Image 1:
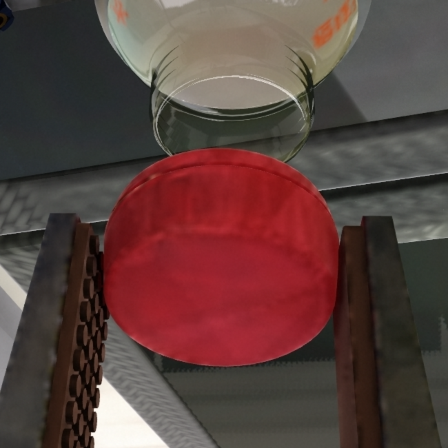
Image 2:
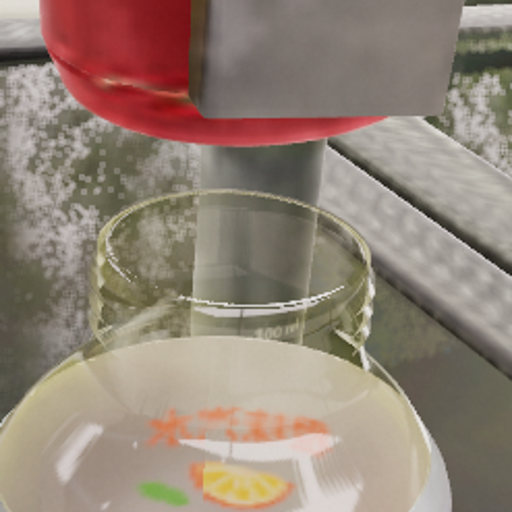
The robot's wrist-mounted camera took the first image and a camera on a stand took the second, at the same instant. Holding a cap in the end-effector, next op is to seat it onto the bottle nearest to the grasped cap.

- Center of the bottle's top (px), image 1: (231, 129)
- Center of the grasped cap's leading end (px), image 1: (222, 224)
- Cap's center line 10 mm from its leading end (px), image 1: (220, 268)
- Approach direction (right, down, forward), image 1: [0.02, -0.84, 0.53]
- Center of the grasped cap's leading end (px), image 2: (257, 73)
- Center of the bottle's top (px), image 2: (239, 244)
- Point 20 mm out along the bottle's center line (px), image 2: (251, 81)
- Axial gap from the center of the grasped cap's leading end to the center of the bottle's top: 22 mm
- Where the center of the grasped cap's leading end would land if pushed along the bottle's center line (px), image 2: (244, 250)
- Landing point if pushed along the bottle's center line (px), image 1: (223, 130)

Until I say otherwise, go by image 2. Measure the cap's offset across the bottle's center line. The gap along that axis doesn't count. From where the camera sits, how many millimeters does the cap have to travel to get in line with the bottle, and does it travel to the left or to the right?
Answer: 1 mm, to the left

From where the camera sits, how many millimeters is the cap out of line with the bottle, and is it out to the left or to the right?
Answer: 1 mm, to the right

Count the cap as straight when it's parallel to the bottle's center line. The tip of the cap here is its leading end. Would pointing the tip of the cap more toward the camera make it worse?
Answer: No

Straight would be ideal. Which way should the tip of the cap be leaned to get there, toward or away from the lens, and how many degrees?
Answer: Toward the lens, 4°

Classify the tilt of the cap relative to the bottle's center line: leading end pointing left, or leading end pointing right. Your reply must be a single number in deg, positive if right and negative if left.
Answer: +8

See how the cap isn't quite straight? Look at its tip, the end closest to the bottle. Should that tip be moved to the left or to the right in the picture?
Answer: Left

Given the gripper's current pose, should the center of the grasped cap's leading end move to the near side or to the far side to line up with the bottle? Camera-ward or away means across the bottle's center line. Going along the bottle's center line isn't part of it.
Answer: Far side

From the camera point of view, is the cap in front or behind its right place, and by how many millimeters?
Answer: In front, 1 mm
